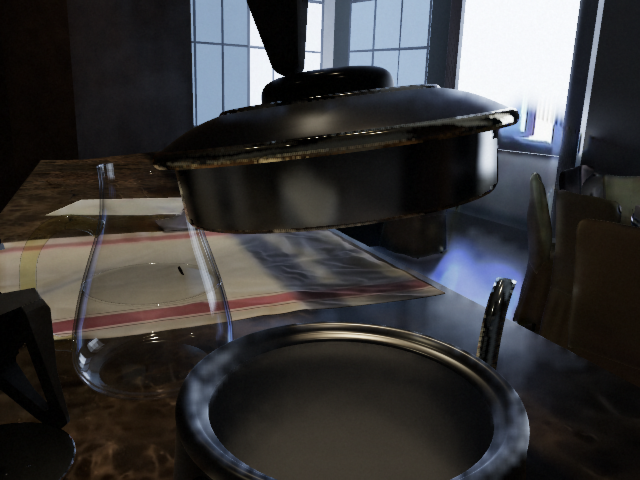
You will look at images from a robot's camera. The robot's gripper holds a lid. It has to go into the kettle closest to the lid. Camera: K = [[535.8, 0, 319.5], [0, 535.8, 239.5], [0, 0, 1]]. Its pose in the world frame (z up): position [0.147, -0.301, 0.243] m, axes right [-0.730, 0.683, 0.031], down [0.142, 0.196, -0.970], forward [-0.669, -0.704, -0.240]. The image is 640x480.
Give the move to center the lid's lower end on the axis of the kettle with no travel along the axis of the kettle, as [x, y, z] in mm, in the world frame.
[-9.5, -2.6, 0.0]
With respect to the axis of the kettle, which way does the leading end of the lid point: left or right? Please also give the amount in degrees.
right, 9 degrees
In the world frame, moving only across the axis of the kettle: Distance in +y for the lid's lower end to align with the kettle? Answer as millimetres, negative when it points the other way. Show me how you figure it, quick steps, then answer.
Move right ≈ 4.6 mm, along [-0.69, 0.73, 0.00]
Move away from the camera ≈ 8.7 mm, along [-0.73, -0.69, 0.00]
y: 4.6 × 0.73 + 8.7 × -0.69 = -2.6 mm
Final answer: -2.6
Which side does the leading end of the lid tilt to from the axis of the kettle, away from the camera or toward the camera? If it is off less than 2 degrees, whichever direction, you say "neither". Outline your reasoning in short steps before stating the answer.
If it were straight, the lid would be seen about 81° from end-on
It's seen about 82° from end-on
Its tail end leans 82 - 81 = 1° away from the camera, so its leading end points toward the camera
Final answer: neither
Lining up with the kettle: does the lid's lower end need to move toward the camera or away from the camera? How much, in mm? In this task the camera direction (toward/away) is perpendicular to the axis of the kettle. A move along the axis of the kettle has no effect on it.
away, 8.7 mm
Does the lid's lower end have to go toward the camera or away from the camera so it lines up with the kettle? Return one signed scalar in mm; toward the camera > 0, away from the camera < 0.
-8.7
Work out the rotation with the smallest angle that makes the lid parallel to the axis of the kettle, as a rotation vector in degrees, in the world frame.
[-7, -6, 0]
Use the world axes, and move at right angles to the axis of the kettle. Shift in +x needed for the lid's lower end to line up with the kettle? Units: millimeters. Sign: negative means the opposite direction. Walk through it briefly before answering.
Move right ≈ 4.6 mm, along [-0.69, 0.73, 0.00]
Move away from the camera ≈ 8.7 mm, along [-0.73, -0.69, 0.00]
x: 4.6 × -0.69 + 8.7 × -0.73 = -9.5 mm
Final answer: -9.5
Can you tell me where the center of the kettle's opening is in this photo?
(350, 384)
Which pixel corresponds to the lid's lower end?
(340, 198)
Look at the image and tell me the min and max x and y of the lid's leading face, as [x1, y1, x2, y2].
[187, 174, 498, 234]
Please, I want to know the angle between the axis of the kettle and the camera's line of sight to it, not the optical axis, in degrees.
61 degrees
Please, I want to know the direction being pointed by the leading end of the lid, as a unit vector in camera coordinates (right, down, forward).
[0.13, 0.97, 0.22]
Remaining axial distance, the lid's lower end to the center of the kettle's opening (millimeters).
52.3 mm
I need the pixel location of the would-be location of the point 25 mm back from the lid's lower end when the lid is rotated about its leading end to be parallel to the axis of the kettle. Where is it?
(344, 86)
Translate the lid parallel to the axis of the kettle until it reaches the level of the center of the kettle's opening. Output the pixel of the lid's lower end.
(331, 400)
